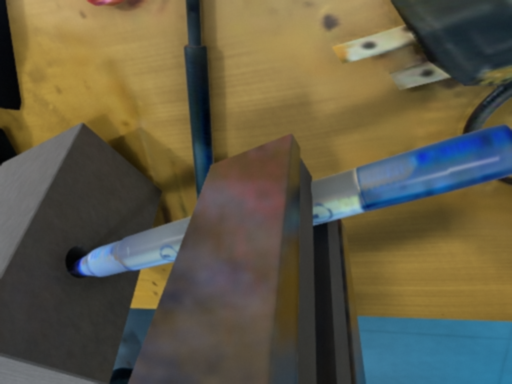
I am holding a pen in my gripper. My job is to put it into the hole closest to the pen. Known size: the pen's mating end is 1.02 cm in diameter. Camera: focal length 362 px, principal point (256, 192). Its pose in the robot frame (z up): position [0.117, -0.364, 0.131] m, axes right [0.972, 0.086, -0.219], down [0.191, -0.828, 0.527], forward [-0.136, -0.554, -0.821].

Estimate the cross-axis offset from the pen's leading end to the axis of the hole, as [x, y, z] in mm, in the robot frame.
[0.7, -1.1, -6.0]

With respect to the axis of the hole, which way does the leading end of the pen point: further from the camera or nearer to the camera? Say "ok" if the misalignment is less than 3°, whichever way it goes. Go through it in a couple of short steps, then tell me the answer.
If it were straight, the pen would be seen about 37° from end-on
It's seen about 36° from end-on
Its tail end leans 37 - 36 = 1° nearer to the camera, so its leading end points further from the camera
Answer: ok

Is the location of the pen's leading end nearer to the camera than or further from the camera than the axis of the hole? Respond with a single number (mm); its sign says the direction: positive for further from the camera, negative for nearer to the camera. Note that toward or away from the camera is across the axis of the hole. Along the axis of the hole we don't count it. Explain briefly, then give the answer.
Leading end at (67, 271), hole at (80, 261)
Gap along the axis ≈ 0.6 mm
Pushed straight in, it lands at (66, 271)
Its miss has a component of 15.9 px nearer to the camera
Scale that way ≈ 2.72 px/mm
Offset = 15.9 / 2.72 = 5.8 mm
Answer: -5.8

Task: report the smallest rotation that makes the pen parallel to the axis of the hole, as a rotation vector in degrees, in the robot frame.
[0, 1, -1]
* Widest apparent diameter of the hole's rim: 33 px
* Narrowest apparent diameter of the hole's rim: 29 px
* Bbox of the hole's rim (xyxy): [65, 245, 94, 278]
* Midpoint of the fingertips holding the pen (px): (281, 206)
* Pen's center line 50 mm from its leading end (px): (190, 237)
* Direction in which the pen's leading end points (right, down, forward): [-0.87, 0.27, 0.42]
